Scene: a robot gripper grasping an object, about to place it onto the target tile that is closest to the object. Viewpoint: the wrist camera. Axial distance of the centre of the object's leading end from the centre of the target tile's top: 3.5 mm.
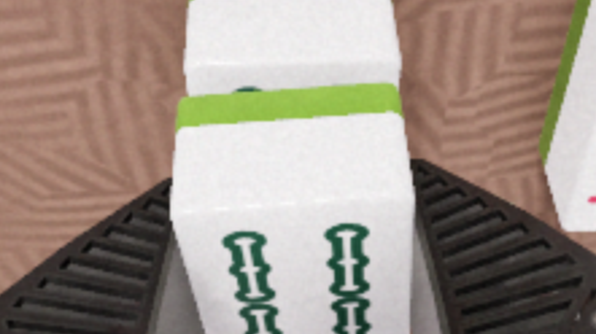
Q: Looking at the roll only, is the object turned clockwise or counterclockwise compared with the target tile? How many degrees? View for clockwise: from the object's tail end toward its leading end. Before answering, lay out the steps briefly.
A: Across its leading end, its midline runs from [200, 192] to [397, 178]
Matched to the target tile, that would run from [199, 188] to [396, 182]
So it's rolled about 4° counterclockwise
Answer: counterclockwise, 4 deg
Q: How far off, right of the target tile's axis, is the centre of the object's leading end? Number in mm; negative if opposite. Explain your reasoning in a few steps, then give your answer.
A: Leading end at [299, 185], target tile at [295, 164]
Gap along the axis ≈ 3.5 mm
Pushed straight on, it lands at [298, 171]
Its miss has a component of 2.5 px right
Scale that way ≈ 5.45 px/mm
Offset = 2.5 / 5.45 = 0.5 mm
Answer: 0.5
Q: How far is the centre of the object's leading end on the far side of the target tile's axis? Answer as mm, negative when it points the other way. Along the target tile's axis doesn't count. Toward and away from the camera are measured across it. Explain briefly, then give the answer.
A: Leading end at [299, 185], target tile at [295, 164]
Gap along the axis ≈ 3.5 mm
Pushed straight on, it lands at [298, 171]
Its miss has a component of 6.6 px away from the camera
Scale that way ≈ 3.66 px/mm
Offset = 6.6 / 3.66 = 1.8 mm
Answer: 1.8
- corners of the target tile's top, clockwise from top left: [181, 62], [404, 58], [383, 244], [208, 250]
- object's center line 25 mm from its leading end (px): [304, 300]
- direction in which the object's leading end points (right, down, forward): [-0.07, -0.77, 0.63]
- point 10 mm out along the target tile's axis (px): [297, 206]
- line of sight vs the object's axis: 49 deg
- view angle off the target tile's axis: 47 deg
